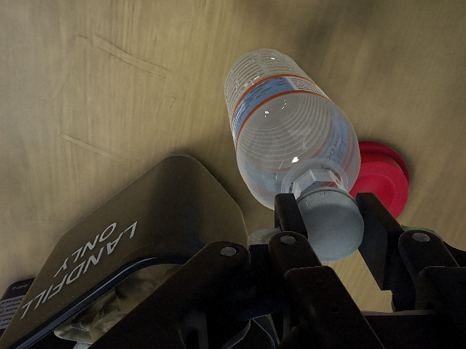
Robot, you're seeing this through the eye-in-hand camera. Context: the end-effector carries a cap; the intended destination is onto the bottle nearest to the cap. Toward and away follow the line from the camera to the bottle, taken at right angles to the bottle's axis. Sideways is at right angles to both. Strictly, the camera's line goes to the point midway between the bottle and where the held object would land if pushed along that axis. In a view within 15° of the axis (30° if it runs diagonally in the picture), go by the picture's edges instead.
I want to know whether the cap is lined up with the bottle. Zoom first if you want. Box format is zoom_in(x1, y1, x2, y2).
zoom_in(260, 150, 370, 260)
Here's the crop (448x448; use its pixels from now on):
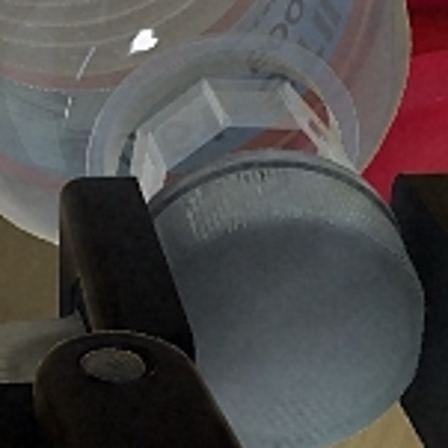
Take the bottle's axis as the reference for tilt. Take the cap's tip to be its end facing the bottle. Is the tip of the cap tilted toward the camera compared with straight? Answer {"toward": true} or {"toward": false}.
{"toward": false}
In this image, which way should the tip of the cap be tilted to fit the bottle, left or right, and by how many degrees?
Left, 4 degrees
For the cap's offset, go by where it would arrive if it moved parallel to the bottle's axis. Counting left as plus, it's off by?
2.3 mm
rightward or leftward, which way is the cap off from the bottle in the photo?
leftward
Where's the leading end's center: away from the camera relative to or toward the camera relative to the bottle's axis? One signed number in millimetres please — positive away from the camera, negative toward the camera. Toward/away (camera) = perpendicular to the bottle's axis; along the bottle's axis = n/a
0.0
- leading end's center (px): (258, 275)
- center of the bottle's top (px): (249, 207)
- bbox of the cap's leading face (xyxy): [113, 147, 404, 393]
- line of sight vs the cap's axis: 33°
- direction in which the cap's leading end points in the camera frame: [0.01, -0.43, 0.90]
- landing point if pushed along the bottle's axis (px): (229, 217)
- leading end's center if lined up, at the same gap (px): (278, 265)
